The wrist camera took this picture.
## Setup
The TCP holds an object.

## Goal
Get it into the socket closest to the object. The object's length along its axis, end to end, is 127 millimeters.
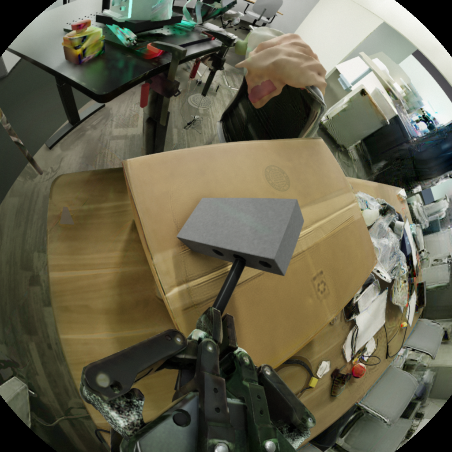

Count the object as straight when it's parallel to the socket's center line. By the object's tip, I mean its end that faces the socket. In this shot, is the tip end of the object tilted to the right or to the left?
It's tilted to the left.
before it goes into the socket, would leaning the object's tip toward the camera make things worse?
no
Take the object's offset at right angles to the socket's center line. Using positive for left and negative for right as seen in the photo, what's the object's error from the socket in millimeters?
-2.1 mm
